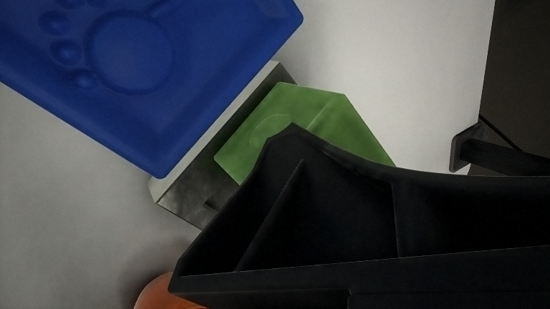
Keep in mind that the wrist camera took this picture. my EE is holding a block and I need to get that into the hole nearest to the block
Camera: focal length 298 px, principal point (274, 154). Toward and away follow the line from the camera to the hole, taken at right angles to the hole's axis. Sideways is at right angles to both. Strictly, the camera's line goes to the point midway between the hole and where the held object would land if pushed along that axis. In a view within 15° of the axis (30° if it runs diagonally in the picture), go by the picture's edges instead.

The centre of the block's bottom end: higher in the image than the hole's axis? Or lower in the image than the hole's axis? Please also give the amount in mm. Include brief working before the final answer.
Leading end at (276, 147), hole at (264, 191)
Gap along the axis ≈ 4.2 mm
Pushed straight in, it lands at (273, 145)
Its miss has a component of 42.1 px up in the image
Scale that way ≈ 1.66 px/mm
Offset = 42.1 / 1.66 = 25.4 mm
So: Higher, 25.4 mm

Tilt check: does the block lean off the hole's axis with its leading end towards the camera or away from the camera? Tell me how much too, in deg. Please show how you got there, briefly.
If it were straight, the block would be seen about 36° from end-on
It's seen about 34° from end-on
Its rear end leans 36 - 34 = 2° towards the camera, so its leading end points away from the camera
So: Away, 2 degrees

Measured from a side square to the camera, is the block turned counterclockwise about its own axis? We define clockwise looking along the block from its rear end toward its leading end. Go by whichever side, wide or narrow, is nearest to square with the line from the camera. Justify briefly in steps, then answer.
Across its leading end, its midline runs from (245, 184) to (306, 112)
Square to the camera, that would run from (252, 188) to (300, 106)
So it's rolled about 12° clockwise
So: No

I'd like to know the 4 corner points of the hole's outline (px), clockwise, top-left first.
(267, 129), (316, 180), (262, 245), (201, 206)

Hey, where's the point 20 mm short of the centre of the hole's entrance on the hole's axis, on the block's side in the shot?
(281, 206)

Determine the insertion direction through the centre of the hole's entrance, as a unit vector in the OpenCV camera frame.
[-0.50, -0.31, 0.81]

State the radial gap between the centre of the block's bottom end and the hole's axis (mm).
29.8 mm
